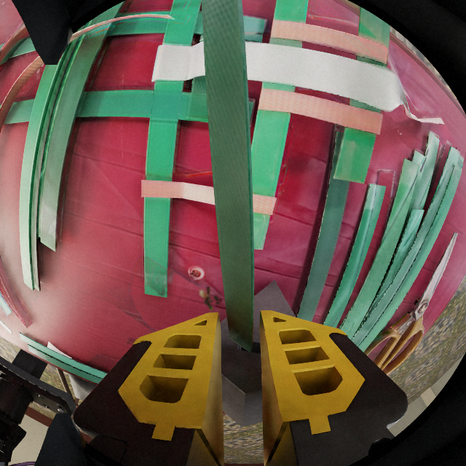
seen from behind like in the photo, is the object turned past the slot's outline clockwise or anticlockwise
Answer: clockwise

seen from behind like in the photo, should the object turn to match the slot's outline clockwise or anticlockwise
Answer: anticlockwise

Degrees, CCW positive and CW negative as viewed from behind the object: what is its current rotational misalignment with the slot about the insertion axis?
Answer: -31°

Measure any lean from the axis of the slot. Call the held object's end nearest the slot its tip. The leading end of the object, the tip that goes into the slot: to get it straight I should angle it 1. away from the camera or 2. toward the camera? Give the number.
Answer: 2

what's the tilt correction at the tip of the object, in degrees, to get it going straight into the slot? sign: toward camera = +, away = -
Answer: +5°

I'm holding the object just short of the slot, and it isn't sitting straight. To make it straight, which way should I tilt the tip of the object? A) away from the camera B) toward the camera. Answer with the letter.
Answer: B

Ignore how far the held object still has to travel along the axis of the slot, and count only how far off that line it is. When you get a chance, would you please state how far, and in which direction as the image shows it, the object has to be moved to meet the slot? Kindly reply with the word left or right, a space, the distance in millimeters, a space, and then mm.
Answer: right 8.4 mm

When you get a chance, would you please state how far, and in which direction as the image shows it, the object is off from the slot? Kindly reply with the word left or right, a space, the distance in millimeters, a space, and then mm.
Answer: left 8.4 mm

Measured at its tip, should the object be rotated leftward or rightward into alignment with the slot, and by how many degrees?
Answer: Leftward, 4°

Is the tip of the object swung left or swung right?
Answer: It's swung right.

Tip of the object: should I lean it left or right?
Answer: Left.

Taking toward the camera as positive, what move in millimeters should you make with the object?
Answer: -4.7 mm

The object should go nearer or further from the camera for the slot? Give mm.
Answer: Further, 4.7 mm.
